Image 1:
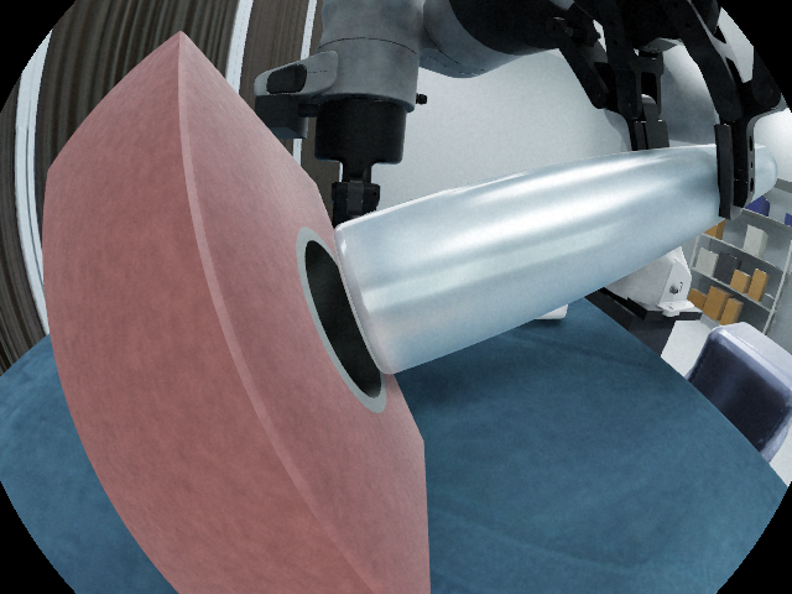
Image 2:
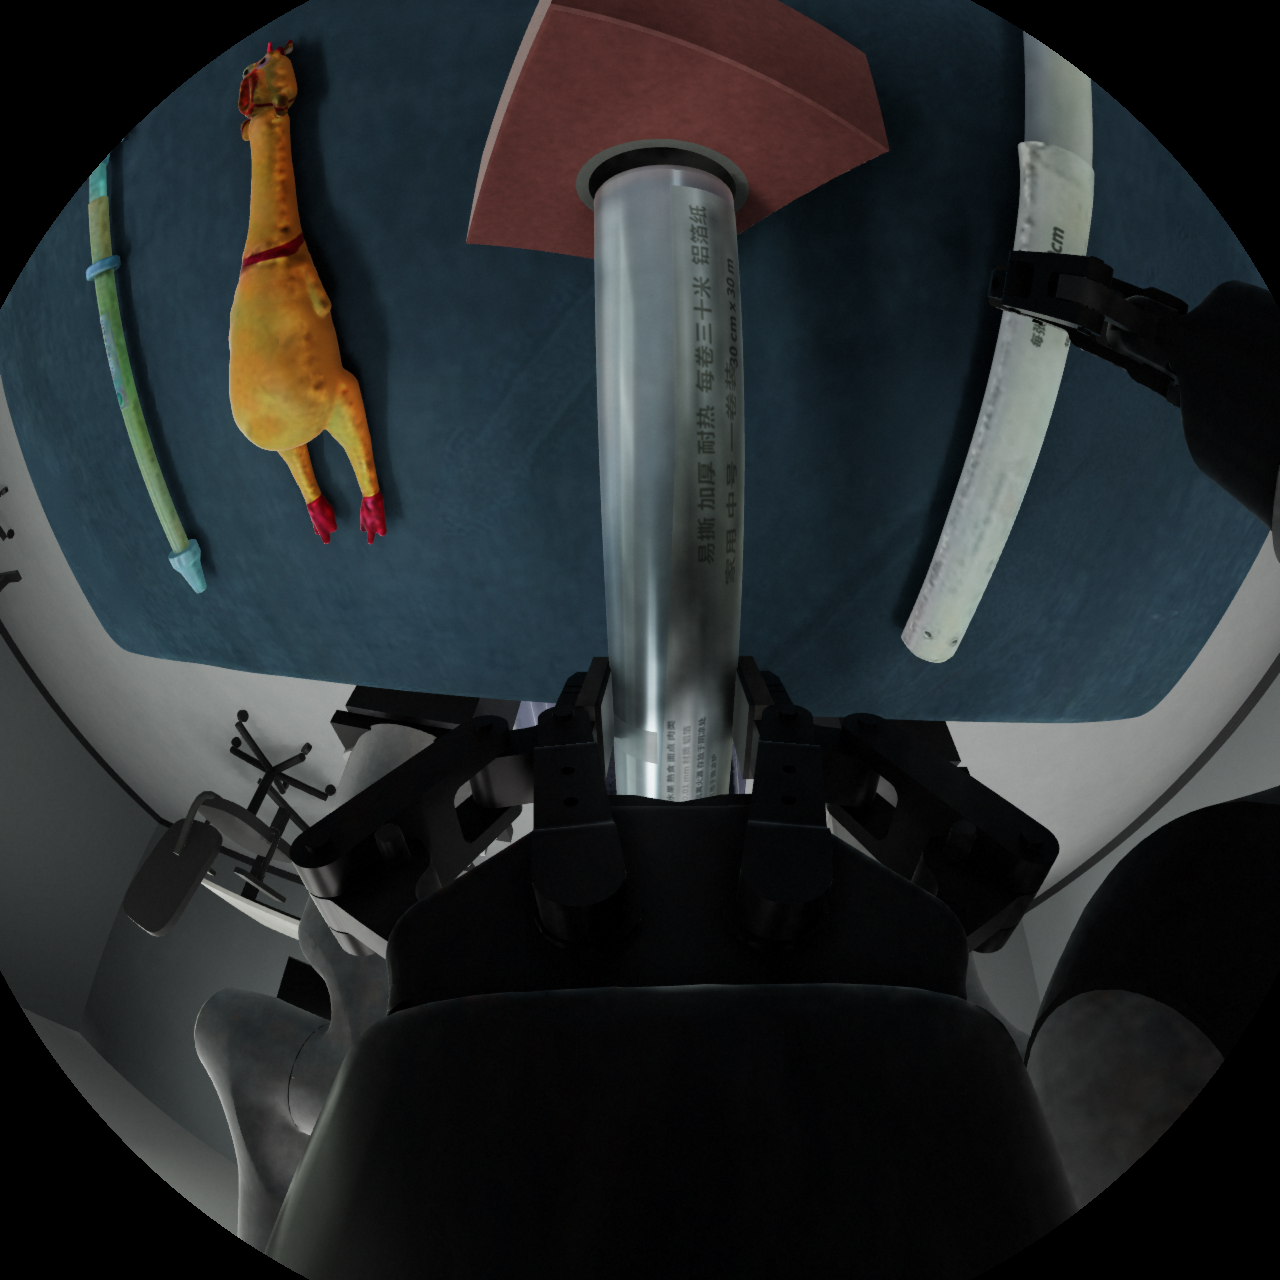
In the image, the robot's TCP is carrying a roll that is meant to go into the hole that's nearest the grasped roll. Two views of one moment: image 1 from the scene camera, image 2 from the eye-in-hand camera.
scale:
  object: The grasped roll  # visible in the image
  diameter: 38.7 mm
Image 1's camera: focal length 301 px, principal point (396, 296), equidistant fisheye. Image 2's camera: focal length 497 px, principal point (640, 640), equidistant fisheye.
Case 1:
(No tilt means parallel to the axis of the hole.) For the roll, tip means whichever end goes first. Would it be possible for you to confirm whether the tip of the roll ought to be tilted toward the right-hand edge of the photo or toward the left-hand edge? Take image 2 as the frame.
It ought to be tilted toward the right-hand edge.
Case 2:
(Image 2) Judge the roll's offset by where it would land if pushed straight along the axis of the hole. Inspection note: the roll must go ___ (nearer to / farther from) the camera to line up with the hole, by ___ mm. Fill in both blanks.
Farther from, 2.6 mm
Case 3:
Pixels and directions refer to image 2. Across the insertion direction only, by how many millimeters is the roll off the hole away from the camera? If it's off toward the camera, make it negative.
-2.6 mm
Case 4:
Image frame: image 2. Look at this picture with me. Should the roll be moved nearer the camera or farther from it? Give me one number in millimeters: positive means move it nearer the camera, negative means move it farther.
-2.6 mm
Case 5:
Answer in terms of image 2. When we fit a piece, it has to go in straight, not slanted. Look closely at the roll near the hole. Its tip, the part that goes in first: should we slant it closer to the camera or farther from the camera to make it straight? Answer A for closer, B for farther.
B
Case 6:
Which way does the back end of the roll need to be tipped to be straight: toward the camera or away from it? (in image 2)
The back end needs to be tipped toward the camera.
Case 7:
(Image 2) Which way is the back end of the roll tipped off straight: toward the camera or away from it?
The back end is tipped away from the camera.
